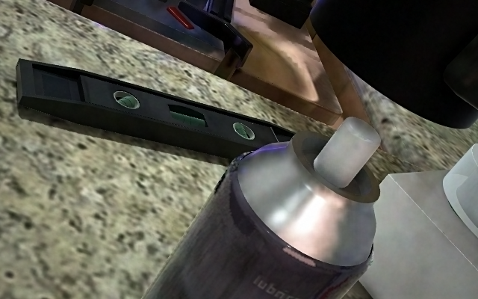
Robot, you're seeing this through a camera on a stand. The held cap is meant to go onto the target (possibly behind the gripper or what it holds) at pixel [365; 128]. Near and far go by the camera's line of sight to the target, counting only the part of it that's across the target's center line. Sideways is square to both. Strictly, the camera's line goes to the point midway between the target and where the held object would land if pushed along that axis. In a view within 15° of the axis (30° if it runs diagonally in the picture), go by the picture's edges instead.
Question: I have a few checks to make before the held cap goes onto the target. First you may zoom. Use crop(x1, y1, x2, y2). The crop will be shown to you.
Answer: crop(198, 0, 478, 280)
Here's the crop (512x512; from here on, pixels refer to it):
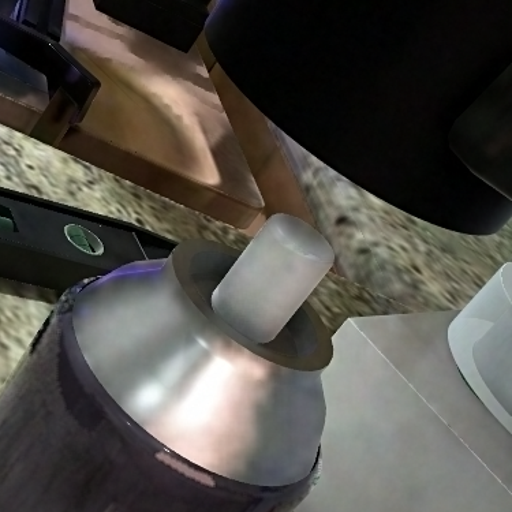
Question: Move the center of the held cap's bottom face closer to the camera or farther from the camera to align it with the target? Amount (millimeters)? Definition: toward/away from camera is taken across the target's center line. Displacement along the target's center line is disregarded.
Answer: 0.3 mm closer
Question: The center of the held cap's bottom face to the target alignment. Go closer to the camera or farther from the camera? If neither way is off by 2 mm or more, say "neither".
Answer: neither
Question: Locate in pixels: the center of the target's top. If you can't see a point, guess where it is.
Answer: [305, 235]
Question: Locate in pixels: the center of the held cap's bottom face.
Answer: [354, 118]
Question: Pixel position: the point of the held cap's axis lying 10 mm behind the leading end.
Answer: [396, 61]
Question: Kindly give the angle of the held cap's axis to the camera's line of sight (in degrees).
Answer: 74.8
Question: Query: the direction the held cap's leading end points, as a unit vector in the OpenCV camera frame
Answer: [-0.48, 0.73, 0.48]
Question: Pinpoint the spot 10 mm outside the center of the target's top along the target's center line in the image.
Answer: [344, 184]
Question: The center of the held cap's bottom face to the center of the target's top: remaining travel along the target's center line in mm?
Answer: 18.6 mm
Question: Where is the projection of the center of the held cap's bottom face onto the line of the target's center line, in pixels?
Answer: [380, 138]
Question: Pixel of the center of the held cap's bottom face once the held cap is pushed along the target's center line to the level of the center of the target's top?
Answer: [280, 216]
